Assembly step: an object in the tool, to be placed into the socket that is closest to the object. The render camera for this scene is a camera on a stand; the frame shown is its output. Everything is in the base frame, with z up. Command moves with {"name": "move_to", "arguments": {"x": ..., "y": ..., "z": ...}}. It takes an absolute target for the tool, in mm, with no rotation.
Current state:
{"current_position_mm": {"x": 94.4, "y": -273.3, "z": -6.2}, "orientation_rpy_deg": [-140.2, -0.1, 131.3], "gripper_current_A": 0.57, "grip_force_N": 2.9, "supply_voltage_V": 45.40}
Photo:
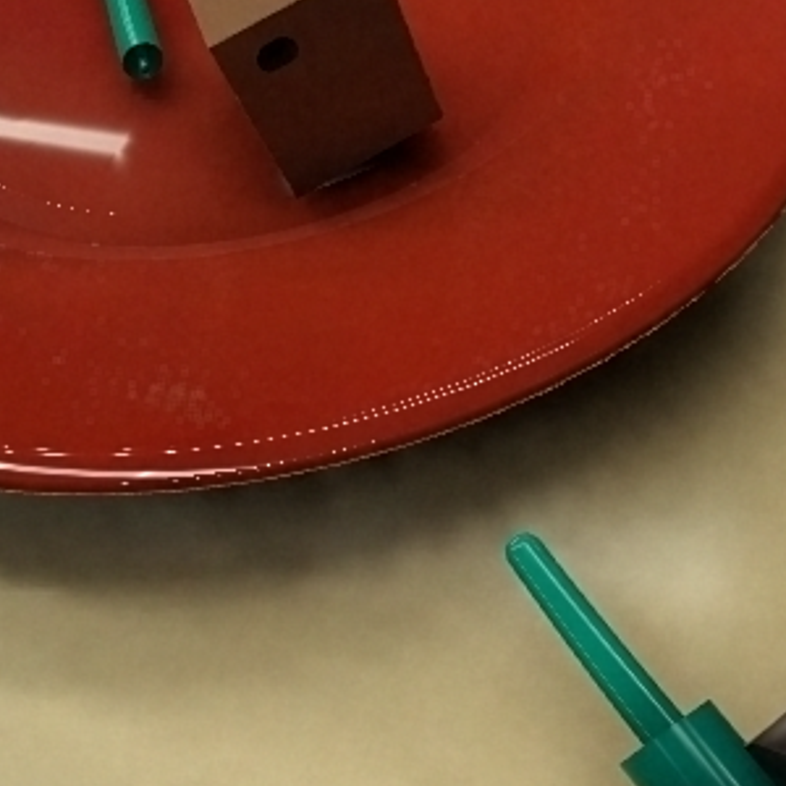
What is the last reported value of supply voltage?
45.40 V
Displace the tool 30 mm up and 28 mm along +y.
{"name": "move_to", "arguments": {"x": 94.4, "y": -245.3, "z": 23.8}}
